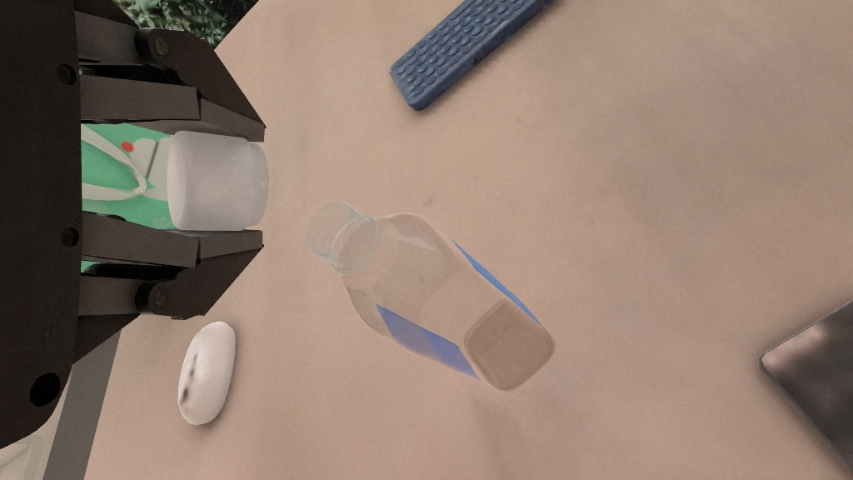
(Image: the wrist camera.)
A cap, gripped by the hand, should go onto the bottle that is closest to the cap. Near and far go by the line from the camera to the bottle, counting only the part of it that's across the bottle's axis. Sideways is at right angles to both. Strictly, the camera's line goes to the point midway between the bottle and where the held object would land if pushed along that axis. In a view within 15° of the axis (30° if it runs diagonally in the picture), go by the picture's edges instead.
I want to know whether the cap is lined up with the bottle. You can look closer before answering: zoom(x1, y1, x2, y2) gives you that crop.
zoom(130, 40, 440, 350)
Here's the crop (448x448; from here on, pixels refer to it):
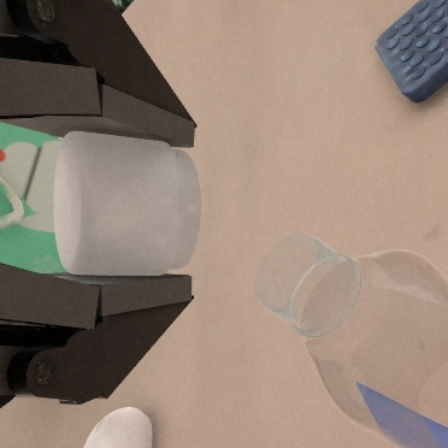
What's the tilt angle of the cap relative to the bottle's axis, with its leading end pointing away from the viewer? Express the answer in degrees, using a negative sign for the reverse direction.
-3
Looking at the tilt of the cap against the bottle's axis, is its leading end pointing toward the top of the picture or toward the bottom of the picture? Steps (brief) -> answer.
Leading end at (179, 210)
20 mm back along its center line: (88, 204)
If it were straight, that would be at (105, 163)
The difference has a component of 43.9 px toward the bottom of the picture
At about 4.53 px/mm, that's 43.9 / 4.53 = 9.7 mm
Its back end leans asin(9.7 / 20) = 29° that way, so its leading end points toward the top of the picture
Final answer: up
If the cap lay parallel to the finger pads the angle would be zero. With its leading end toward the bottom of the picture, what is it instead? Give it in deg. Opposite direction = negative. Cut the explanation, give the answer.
0
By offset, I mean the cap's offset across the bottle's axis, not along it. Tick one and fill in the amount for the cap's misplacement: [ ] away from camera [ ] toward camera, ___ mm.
Toward camera, 5.1 mm
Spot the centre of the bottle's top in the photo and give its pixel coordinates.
(289, 272)
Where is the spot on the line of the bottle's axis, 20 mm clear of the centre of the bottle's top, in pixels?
(239, 239)
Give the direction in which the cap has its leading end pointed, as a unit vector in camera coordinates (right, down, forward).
[0.76, -0.01, 0.65]
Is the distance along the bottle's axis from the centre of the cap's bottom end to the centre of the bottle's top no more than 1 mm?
no
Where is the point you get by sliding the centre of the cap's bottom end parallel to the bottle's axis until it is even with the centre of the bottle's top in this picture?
(294, 283)
